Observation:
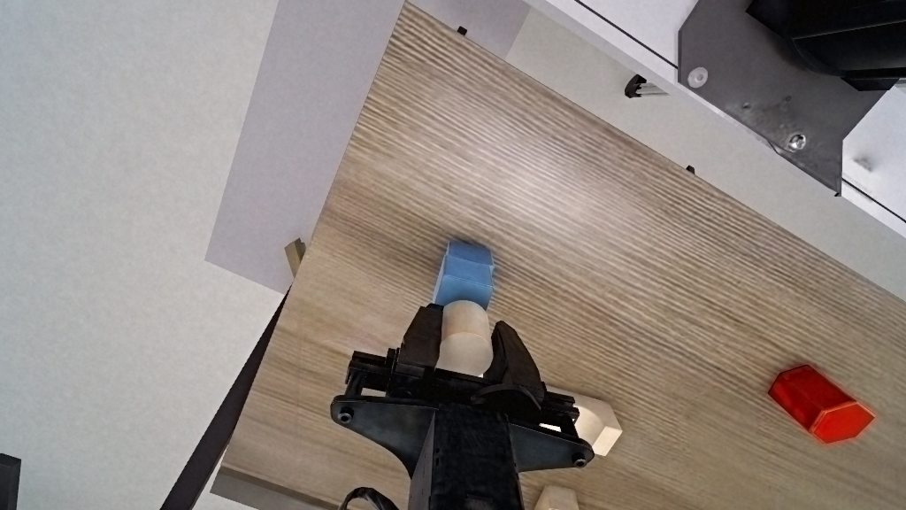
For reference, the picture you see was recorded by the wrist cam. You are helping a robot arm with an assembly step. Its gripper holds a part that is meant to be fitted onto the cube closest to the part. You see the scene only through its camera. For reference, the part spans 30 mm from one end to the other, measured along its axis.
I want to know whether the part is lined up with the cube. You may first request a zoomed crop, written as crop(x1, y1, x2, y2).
crop(390, 240, 520, 370)
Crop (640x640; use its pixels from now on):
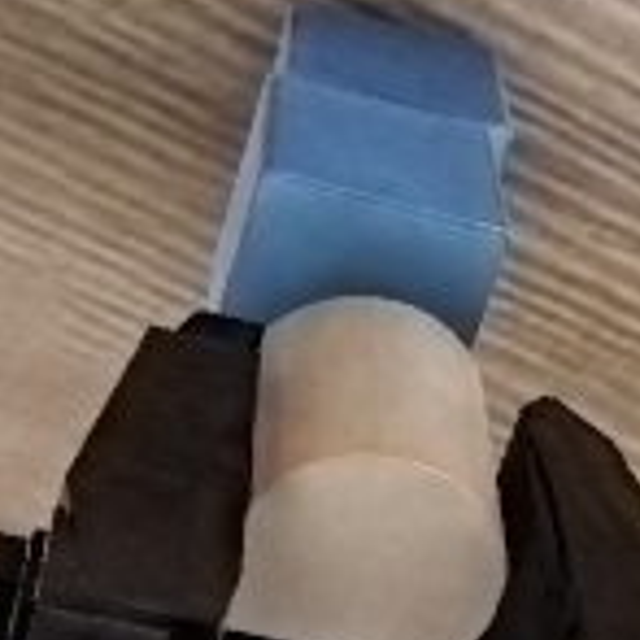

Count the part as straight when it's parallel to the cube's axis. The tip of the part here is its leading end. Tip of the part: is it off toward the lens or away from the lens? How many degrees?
Toward the lens, 2.4°

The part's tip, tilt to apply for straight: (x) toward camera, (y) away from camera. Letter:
y

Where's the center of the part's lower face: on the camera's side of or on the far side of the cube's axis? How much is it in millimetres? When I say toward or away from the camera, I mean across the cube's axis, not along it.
10.9 mm to the far side

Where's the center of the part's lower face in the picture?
[356, 402]

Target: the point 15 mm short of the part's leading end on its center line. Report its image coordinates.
[359, 483]

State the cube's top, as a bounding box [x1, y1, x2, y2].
[194, 167, 517, 445]

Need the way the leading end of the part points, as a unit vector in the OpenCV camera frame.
[0.00, -0.42, 0.91]

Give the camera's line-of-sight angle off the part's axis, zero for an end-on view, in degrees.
35.0

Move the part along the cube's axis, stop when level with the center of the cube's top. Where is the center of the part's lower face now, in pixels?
[356, 393]

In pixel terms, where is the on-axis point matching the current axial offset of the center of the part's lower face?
[352, 318]
